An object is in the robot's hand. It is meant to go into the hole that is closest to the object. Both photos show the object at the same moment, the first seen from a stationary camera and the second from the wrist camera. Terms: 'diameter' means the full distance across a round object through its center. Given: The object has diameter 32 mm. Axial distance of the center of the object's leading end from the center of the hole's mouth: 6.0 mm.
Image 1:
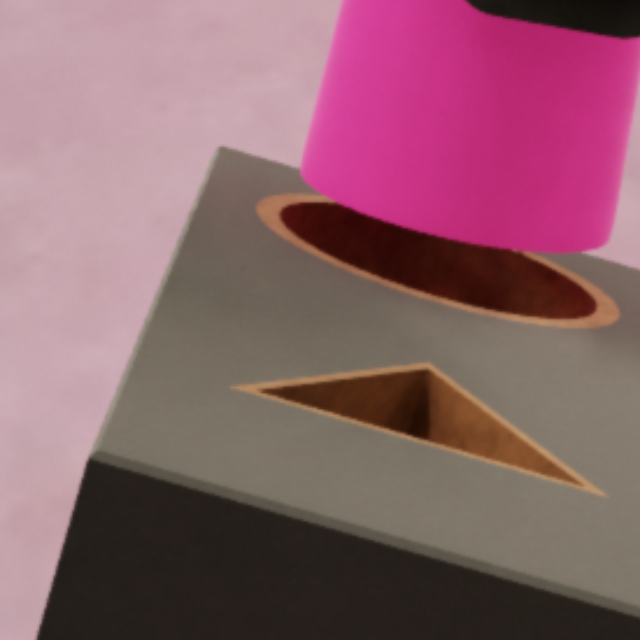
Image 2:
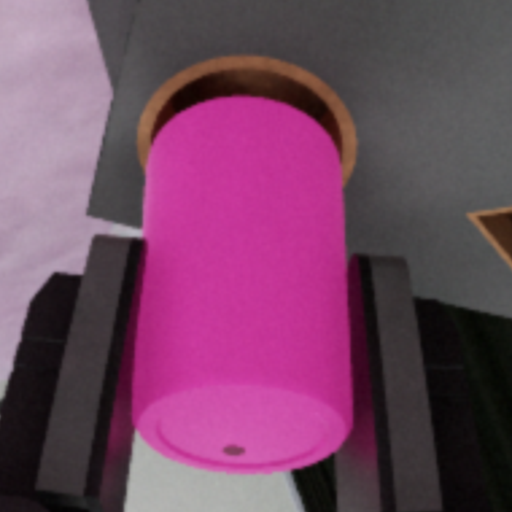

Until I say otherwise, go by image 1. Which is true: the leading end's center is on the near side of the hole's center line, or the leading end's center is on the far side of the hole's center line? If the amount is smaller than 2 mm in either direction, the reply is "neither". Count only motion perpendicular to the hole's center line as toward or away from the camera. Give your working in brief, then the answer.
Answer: Image 1: leading end at (455, 202), hole at (439, 259)
Image 2: leading end at (244, 172), hole at (246, 151)
Let g be the gap along the axis, d the offset away from image 1's camera, and s the offset to the right in image 1
s ≈ -0.1 mm
In image 1 it looks 5.9 mm out along the axis: 0.98 g + 0.21 d = 5.9
In image 2 it looks -0.2 mm across the axis (right is positive): -0.95 d + 0.31 s = -0.2
Solving: g = 6.0 mm, d = 0.2 mm
Final answer: neither

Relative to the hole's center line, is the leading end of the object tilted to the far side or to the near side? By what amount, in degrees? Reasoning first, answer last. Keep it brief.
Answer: Leading end at (455, 202)
10 mm back along its center line: (477, 105)
If it were straight, that would be at (484, 107)
The difference has a component of 0.5 px to the near side
At about 1.71 px/mm, that's 0.5 / 1.71 = 0.3 mm
Its back end leans asin(0.3 / 10) = 2° that way, so its leading end points to the far side
Final answer: 2° to the far side

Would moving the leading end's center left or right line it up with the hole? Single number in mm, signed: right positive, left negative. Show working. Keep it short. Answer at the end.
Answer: Leading end at (455, 202), hole at (439, 259)
Gap along the axis ≈ 6.0 mm
Pushed straight in, it lands at (438, 258)
Its miss has a component of 0.7 px left
Scale that way ≈ 10.08 px/mm
Offset = 0.7 / 10.08 = 0.1 mm
Final answer: +0.1

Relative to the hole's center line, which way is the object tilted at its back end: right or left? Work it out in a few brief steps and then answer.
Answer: Leading end at (455, 202)
10 mm back along its center line: (477, 105)
If it were straight, that would be at (484, 107)
The difference has a component of 7.5 px left
At about 10.17 px/mm, that's 7.5 / 10.17 = 0.7 mm
Its back end leans asin(0.7 / 10) = 4° that way, so its leading end points right
Final answer: left
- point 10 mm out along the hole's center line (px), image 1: (467, 164)
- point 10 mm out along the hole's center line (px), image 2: (244, 188)
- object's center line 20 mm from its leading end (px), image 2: (240, 266)
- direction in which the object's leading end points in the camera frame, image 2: [0.01, -0.71, 0.70]
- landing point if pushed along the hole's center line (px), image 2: (245, 151)
